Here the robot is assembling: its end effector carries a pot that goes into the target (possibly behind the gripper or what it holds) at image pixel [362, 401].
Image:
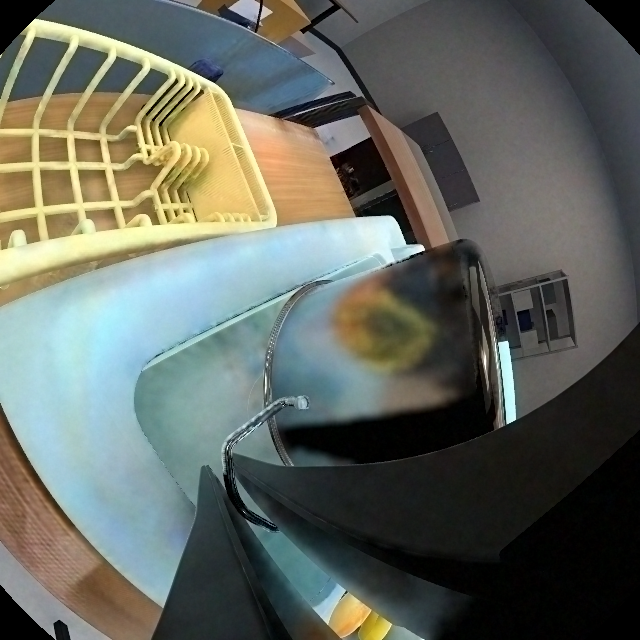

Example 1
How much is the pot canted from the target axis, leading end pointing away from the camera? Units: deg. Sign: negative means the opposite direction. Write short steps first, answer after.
If it were straight, the pot would be seen about 55° from end-on
It's seen about 56° from end-on
Its tail end leans 56 - 55 = 1° away from the camera, so its leading end points toward the camera
So: -1
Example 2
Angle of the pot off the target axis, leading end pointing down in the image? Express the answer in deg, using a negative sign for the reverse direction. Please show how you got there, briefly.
Leading end at (349, 387)
50 mm back along its center line: (466, 374)
If it were straight, that would be at (465, 373)
The difference has a component of 0.4 px down in the image
At about 2.85 px/mm, that's 0.4 / 2.85 = 0.1 mm
Its tail end leans asin(0.1 / 50) = 0° that way
So: 0
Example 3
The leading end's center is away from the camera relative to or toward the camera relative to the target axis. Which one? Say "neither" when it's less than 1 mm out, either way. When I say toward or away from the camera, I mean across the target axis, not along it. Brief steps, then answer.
Leading end at (349, 387), target at (362, 401)
Gap along the axis ≈ 2.1 mm
Pushed straight in, it lands at (345, 388)
Its miss has a component of 16.0 px toward the camera
Scale that way ≈ 1.23 px/mm
Offset = 16.0 / 1.23 = 13.0 mm
So: toward
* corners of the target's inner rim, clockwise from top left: (108, 373), (383, 249), (433, 402), (312, 619)
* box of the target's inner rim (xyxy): [108, 249, 433, 619]
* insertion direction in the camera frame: [-0.76, 0.21, 0.62]
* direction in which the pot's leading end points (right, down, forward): [-0.76, 0.20, 0.61]
